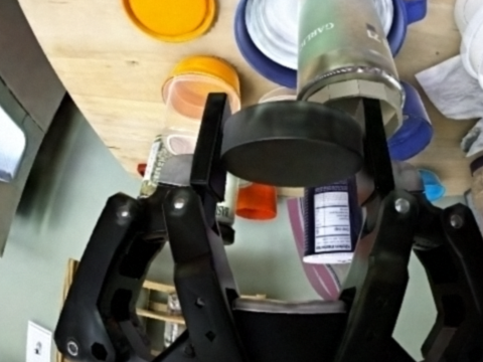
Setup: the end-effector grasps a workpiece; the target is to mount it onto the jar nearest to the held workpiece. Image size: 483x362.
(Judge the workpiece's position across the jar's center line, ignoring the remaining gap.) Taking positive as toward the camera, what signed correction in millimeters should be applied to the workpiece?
-14.9 mm
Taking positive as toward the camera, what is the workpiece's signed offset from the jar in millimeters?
+14.9 mm
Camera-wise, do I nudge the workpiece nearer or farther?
farther
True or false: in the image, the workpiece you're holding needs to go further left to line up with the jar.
False
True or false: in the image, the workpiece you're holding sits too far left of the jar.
True
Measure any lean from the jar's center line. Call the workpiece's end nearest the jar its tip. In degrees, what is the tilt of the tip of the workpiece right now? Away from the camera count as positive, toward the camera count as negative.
-6°
